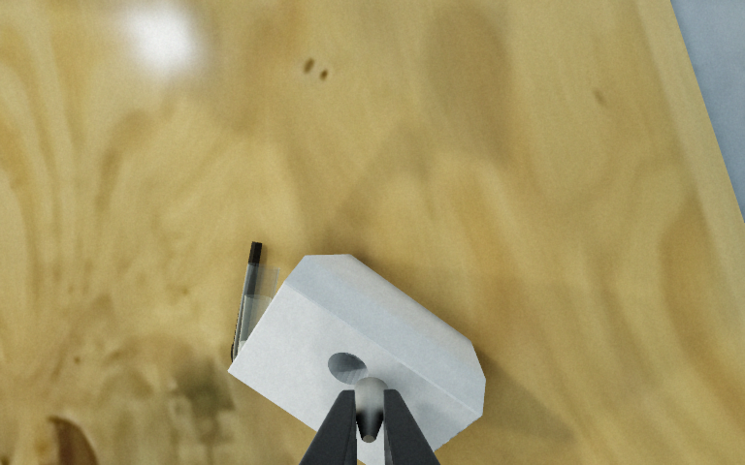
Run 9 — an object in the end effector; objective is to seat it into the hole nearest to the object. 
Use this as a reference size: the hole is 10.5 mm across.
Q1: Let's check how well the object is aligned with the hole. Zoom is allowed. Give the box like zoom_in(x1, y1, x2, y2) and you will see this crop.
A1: zoom_in(320, 320, 460, 460)
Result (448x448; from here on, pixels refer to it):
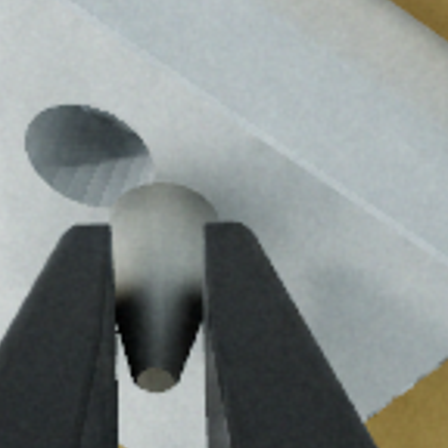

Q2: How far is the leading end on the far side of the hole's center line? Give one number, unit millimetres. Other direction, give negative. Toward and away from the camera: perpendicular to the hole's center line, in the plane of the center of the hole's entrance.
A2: 2.4

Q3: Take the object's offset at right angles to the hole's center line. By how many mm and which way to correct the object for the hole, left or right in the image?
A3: 7.3 mm left

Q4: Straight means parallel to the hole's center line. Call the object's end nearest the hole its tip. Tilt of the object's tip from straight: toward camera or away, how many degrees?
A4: Away, 8.3°

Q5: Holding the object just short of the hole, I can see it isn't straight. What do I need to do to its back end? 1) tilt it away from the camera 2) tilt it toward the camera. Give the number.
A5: 1

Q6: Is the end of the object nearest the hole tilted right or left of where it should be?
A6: left

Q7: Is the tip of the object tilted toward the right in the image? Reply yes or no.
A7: no
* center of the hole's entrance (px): [88, 157]
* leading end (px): [162, 226]
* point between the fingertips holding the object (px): [158, 289]
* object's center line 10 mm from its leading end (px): [157, 328]
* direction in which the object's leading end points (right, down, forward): [0.03, -0.41, 0.91]
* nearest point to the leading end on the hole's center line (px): [83, 168]
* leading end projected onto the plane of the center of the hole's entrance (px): [167, 215]
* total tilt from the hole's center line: 14.9 degrees
